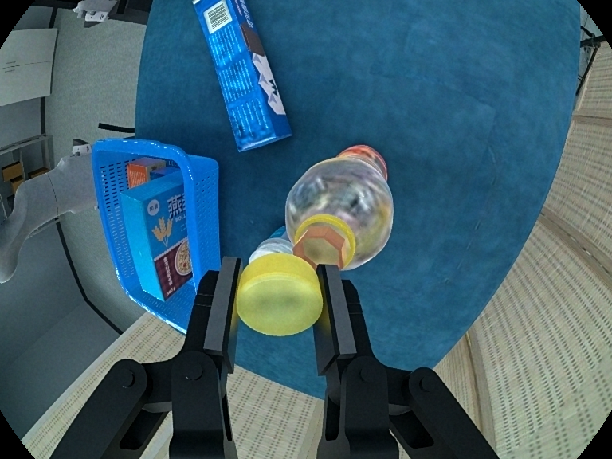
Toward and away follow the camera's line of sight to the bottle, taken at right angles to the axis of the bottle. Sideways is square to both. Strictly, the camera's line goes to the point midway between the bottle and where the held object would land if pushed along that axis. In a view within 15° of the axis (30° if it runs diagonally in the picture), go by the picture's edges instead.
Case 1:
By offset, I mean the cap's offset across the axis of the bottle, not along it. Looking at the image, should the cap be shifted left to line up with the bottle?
No
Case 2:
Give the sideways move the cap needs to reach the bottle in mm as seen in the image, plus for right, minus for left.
+8 mm
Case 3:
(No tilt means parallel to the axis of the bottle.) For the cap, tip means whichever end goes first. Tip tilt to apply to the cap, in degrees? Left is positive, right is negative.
-20.4°
